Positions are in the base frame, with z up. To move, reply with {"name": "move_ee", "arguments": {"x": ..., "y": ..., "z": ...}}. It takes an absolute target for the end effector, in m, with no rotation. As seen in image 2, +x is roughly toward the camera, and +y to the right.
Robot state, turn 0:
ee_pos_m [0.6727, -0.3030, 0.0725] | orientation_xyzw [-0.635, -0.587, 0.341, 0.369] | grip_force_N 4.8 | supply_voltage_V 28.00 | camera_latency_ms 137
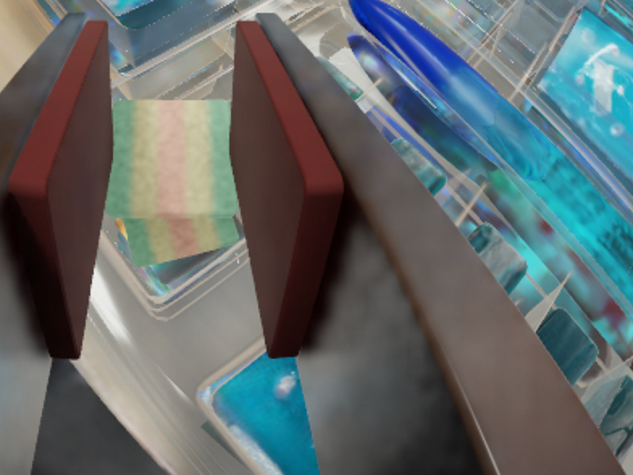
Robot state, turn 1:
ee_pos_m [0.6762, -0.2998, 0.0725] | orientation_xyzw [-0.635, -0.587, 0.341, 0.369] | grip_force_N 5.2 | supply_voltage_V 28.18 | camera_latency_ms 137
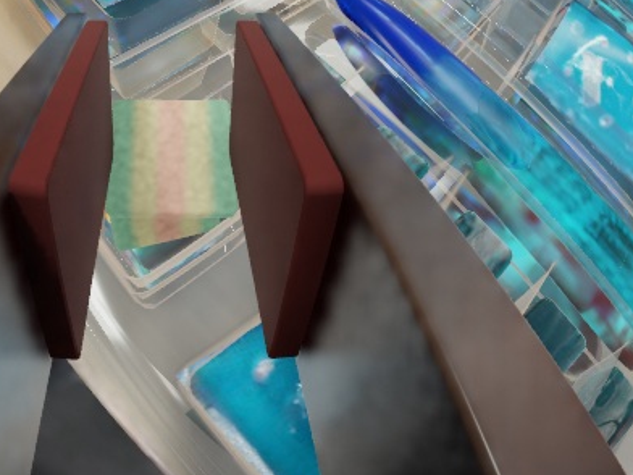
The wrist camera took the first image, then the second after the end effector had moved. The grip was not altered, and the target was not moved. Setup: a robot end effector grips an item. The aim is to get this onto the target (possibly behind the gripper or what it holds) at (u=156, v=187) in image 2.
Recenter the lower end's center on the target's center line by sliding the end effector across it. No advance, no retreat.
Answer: {"name": "move_ee", "arguments": {"x": 0.6741, "y": -0.3025, "z": 0.0725}}

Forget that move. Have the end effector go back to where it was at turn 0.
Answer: {"name": "move_ee", "arguments": {"x": 0.6727, "y": -0.3030, "z": 0.0725}}

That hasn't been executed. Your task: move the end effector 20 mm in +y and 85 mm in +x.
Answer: {"name": "move_ee", "arguments": {"x": 0.7612, "y": -0.2798, "z": 0.0725}}
